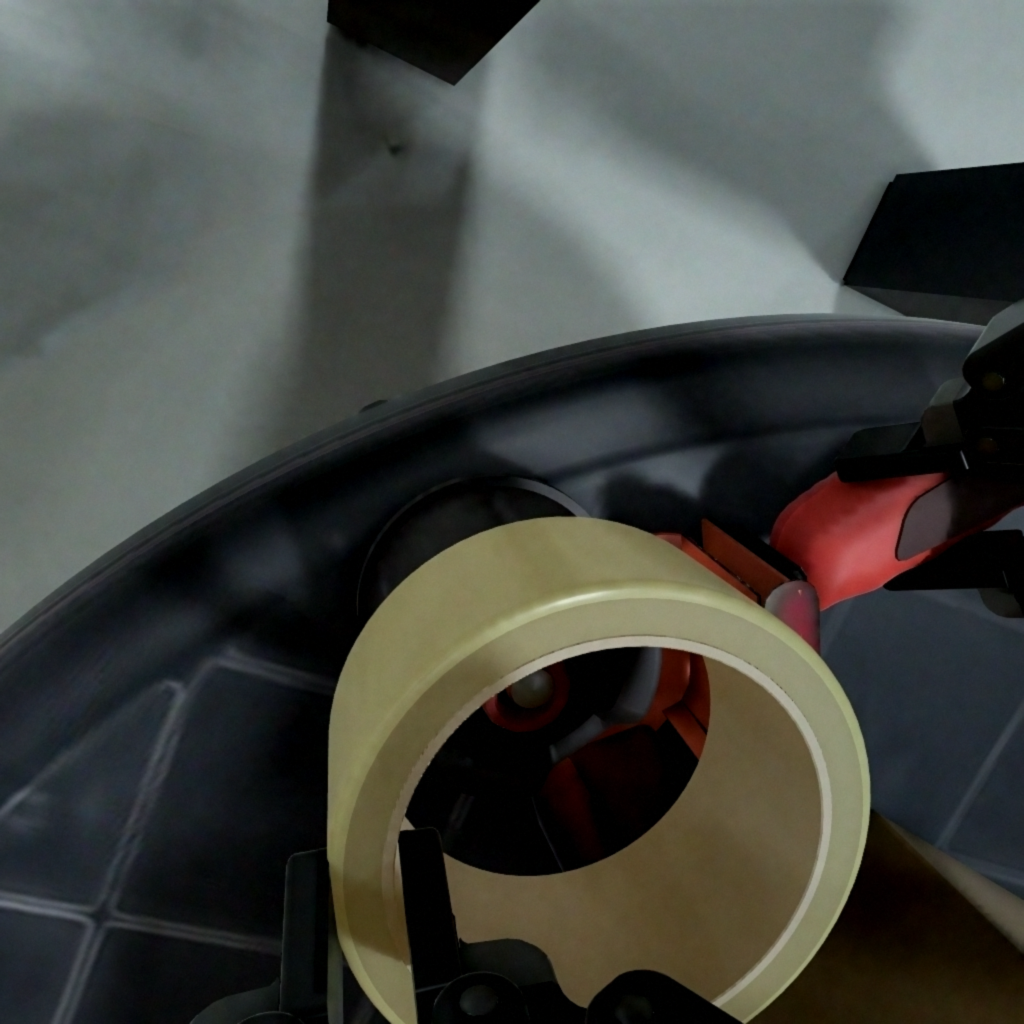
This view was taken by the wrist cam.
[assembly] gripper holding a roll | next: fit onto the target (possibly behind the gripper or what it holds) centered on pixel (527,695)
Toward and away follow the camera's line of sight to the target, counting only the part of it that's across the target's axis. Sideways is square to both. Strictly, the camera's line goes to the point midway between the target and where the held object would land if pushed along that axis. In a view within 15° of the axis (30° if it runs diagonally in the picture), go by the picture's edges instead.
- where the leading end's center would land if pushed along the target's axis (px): x=527, y=677
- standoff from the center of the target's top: 22.9 mm
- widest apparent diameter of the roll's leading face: 435 px
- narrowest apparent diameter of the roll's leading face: 385 px
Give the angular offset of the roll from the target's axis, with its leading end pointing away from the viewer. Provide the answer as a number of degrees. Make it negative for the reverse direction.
5
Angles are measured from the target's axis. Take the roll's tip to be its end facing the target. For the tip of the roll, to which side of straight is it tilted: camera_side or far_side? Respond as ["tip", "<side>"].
["tip", "far_side"]
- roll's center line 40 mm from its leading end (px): x=603, y=826
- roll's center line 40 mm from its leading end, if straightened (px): x=607, y=841
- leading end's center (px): x=551, y=725
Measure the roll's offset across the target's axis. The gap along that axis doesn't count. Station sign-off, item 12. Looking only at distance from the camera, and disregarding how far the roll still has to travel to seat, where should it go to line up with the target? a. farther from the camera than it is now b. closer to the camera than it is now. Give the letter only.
a
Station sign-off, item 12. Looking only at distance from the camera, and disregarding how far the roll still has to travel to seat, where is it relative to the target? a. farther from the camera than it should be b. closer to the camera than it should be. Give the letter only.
b
